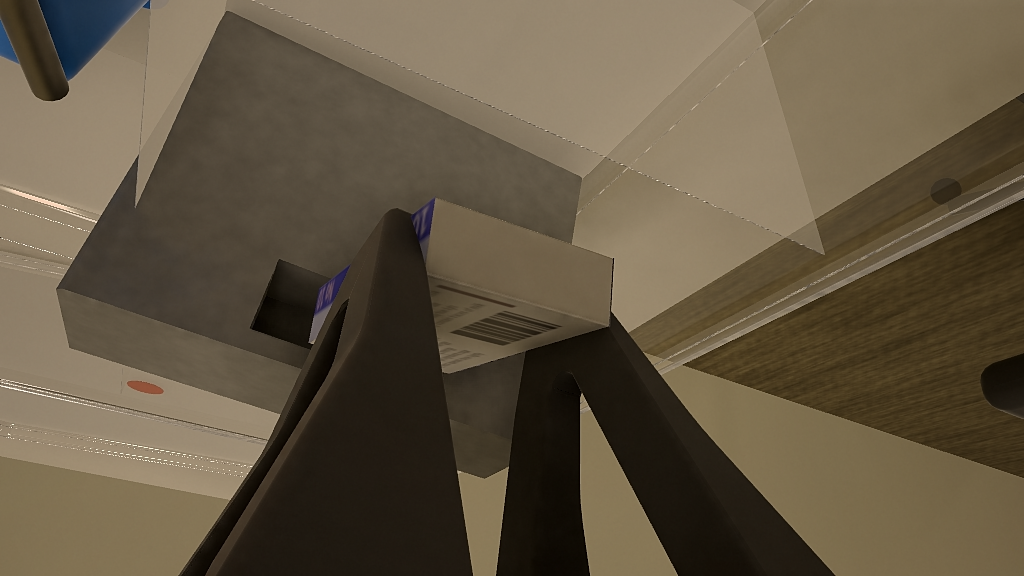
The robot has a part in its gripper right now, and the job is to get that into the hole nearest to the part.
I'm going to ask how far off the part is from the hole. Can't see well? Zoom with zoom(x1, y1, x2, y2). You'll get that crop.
zoom(120, 100, 570, 550)
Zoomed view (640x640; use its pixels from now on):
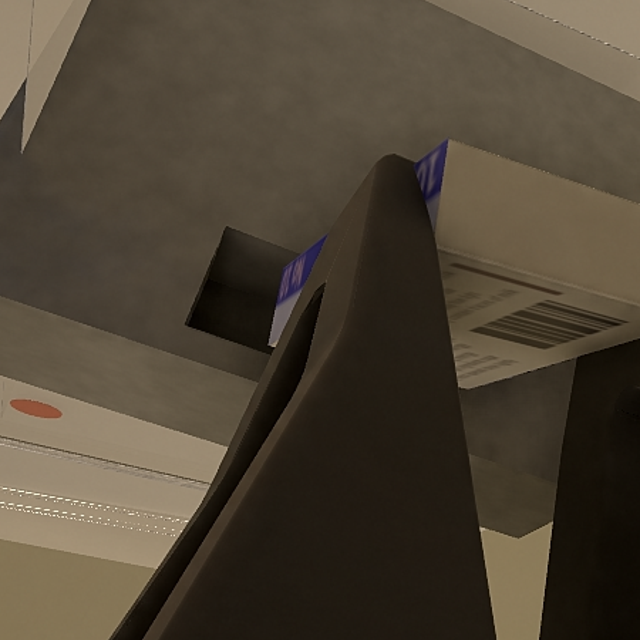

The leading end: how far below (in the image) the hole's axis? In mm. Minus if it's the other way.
2

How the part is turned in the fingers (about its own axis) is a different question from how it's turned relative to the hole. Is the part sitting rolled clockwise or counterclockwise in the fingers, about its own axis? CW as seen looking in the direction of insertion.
Counterclockwise

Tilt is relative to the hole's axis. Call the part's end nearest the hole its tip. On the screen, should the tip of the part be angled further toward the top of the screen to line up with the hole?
No

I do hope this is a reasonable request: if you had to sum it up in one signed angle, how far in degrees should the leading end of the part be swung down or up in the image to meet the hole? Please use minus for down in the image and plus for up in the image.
-10°

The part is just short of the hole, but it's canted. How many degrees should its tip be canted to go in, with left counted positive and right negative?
-6°

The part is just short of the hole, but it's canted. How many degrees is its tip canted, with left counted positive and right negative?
+6°

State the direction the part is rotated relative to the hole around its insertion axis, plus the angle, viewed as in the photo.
counterclockwise, 10°

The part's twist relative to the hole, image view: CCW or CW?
CCW
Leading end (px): (379, 331)
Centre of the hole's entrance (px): (327, 318)
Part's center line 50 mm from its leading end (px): (563, 242)
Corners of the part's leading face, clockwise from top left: (283, 268), (478, 318), (469, 390), (267, 346)
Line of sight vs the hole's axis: 26°
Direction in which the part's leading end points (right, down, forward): [-0.52, 0.23, 0.82]
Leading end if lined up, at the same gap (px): (333, 308)
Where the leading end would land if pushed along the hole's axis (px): (373, 340)
